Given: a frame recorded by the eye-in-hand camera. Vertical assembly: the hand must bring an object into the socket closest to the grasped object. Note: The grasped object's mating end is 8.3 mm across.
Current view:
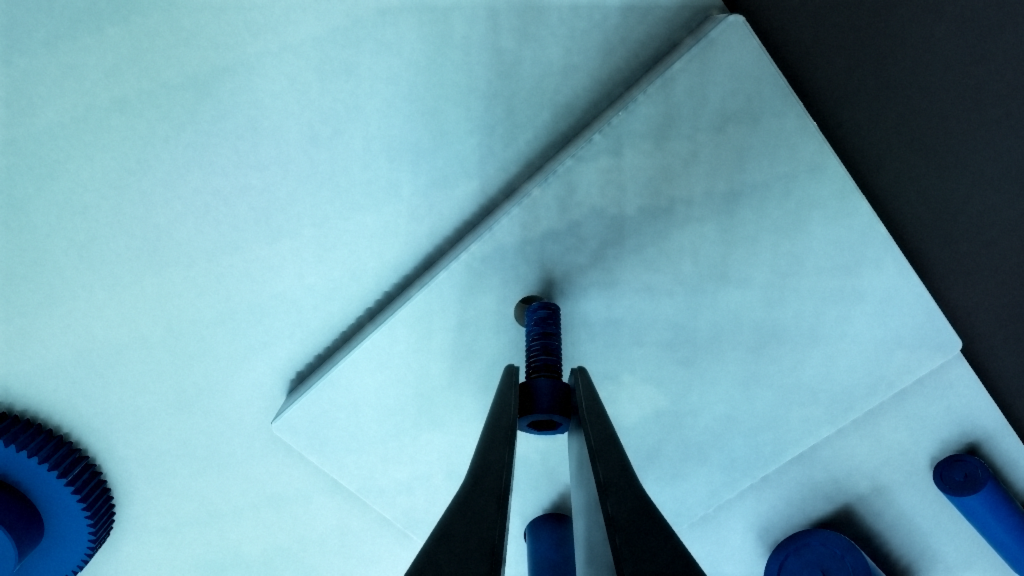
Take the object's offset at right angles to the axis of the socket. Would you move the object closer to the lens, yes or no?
No
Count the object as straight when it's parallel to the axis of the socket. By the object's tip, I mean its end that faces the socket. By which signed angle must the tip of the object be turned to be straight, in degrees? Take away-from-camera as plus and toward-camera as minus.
+33°
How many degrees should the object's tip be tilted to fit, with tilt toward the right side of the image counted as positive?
-7°
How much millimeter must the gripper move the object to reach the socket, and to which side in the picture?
3 mm to the left
